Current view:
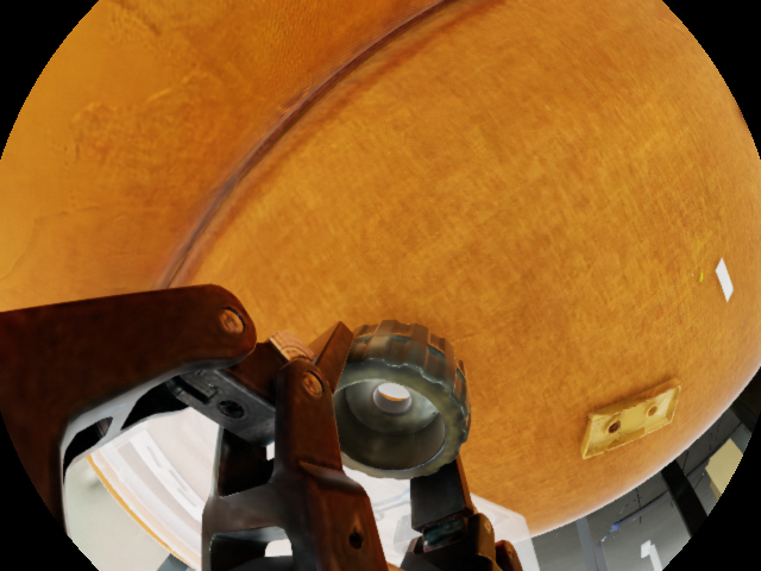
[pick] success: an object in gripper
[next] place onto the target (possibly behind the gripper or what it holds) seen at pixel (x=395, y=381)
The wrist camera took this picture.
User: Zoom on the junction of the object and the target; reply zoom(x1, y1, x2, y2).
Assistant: zoom(310, 290, 520, 500)
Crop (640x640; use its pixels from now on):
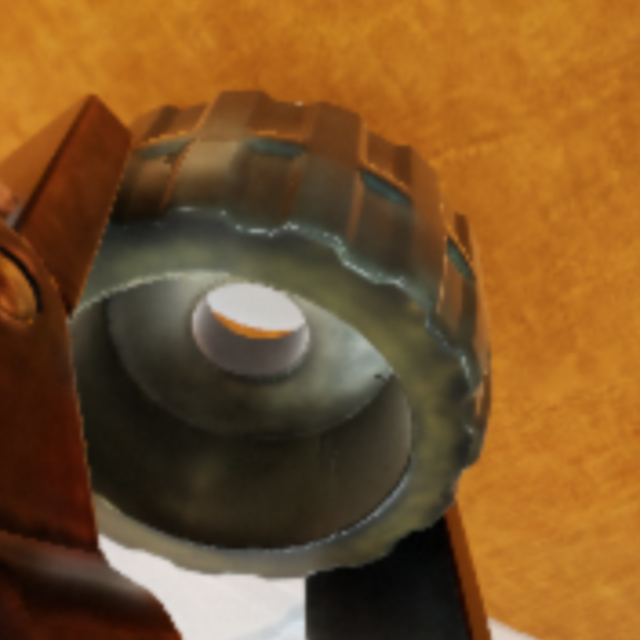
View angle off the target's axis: 36°
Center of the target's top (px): (260, 280)
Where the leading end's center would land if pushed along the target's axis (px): (263, 282)
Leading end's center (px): (260, 291)
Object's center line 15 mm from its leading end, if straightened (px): (239, 359)
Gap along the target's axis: 2.3 mm
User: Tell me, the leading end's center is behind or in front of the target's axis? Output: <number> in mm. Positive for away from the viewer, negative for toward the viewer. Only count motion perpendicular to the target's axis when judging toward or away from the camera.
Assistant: 0.3
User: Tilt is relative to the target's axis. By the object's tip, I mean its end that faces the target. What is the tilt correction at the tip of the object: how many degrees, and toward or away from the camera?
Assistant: 3° toward the camera
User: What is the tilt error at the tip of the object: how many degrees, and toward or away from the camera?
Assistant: 3° away from the camera
